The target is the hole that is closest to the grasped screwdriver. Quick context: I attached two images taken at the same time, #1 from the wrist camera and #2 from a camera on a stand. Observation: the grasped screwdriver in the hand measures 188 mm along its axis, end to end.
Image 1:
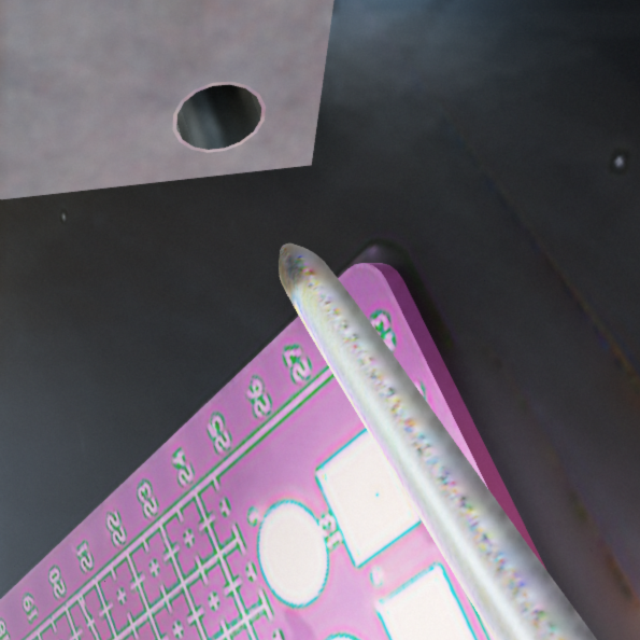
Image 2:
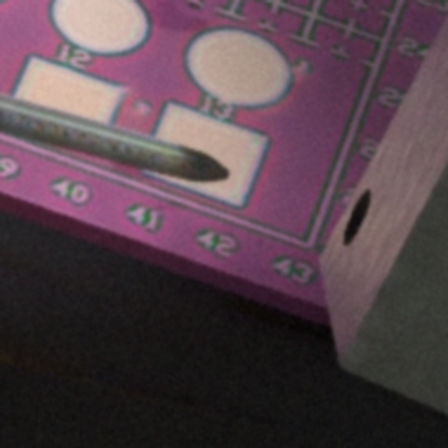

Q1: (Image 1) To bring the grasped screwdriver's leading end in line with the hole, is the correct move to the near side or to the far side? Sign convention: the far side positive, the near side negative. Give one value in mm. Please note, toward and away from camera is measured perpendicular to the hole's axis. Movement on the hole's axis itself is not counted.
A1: +0.1
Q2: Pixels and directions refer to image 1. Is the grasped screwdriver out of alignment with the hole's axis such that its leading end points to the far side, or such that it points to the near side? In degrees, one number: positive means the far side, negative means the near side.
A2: +17
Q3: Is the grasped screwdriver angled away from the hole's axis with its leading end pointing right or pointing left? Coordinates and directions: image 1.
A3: left
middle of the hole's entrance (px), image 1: [218, 117]
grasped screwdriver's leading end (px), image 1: [286, 248]
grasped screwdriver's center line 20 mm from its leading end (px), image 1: [376, 391]
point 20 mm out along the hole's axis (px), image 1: [280, 291]
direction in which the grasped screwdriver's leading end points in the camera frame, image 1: [-0.46, -0.51, 0.72]
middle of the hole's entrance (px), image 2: [357, 217]
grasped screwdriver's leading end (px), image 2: [228, 175]
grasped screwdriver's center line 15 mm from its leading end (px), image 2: [119, 143]
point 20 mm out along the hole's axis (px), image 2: [204, 149]
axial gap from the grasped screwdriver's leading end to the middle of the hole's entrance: 16.2 mm
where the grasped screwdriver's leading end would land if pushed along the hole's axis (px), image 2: [351, 229]
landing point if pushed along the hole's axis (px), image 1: [236, 111]
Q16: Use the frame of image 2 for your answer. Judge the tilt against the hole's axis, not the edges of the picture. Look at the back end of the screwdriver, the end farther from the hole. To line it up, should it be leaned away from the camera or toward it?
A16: Away
